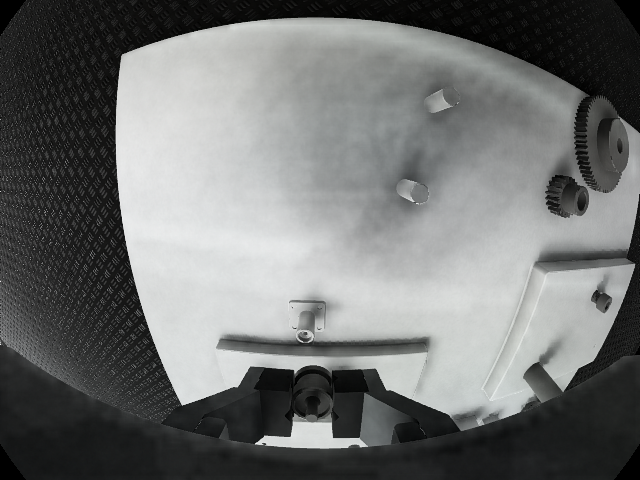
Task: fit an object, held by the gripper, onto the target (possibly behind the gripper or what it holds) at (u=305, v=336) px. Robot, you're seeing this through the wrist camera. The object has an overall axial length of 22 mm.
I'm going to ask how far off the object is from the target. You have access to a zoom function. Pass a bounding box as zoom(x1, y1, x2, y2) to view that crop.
zoom(260, 300, 420, 460)
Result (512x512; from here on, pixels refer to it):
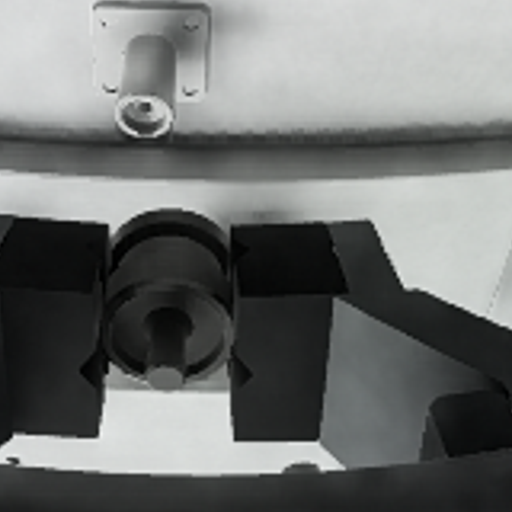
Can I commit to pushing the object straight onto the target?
Not yet. Swing the object's tail end 19° farther from the camera, pivoting on its leading end. Move the object 4.5 mm left and 0.7 mm farther from the camera. Then push it straight on.
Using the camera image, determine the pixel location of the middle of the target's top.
[144, 116]
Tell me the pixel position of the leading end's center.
[170, 262]
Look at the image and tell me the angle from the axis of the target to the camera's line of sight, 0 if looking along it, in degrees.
39
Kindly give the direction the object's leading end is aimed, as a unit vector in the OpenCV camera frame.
[0.00, 0.02, 1.00]
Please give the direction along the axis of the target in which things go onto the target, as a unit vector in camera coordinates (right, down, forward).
[0.01, -0.30, 0.95]
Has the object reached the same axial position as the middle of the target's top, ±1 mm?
no
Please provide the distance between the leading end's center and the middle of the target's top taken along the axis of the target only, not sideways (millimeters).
27.6
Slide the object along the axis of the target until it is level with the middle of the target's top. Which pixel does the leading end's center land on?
[176, 115]
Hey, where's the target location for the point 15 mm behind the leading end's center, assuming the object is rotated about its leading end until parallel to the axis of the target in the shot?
[166, 369]
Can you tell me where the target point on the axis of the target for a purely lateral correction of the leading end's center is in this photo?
[130, 263]
